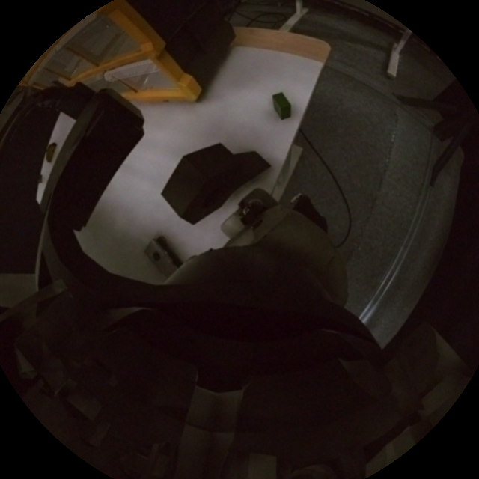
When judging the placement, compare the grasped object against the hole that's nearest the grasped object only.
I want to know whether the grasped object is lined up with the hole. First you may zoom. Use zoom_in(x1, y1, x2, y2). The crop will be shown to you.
zoom_in(170, 150, 270, 250)
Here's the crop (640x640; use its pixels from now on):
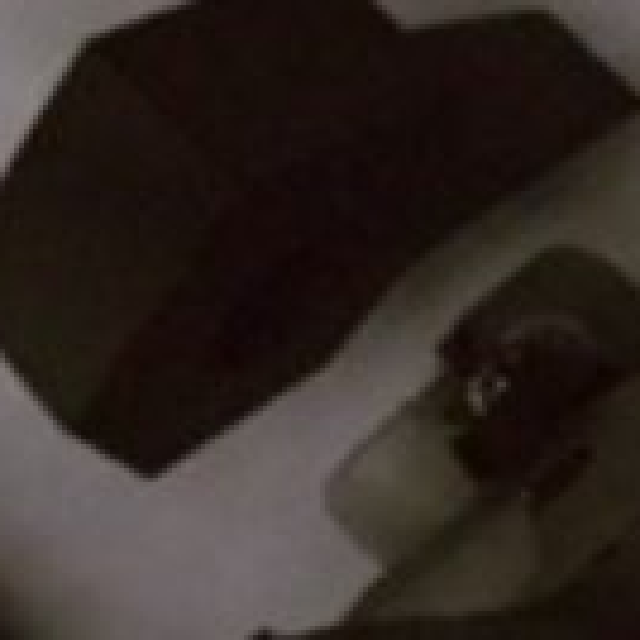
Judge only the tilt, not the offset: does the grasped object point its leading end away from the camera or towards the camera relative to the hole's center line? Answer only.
Towards
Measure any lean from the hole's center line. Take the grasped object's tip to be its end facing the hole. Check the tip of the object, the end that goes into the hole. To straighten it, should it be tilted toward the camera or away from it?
Away from it
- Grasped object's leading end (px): [384, 424]
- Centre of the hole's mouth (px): [291, 299]
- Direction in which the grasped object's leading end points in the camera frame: [-0.68, -0.72, -0.14]
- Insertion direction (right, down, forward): [-0.67, -0.73, 0.08]
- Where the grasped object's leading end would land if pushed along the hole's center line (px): [282, 315]
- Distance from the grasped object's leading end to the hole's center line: 3.6 mm
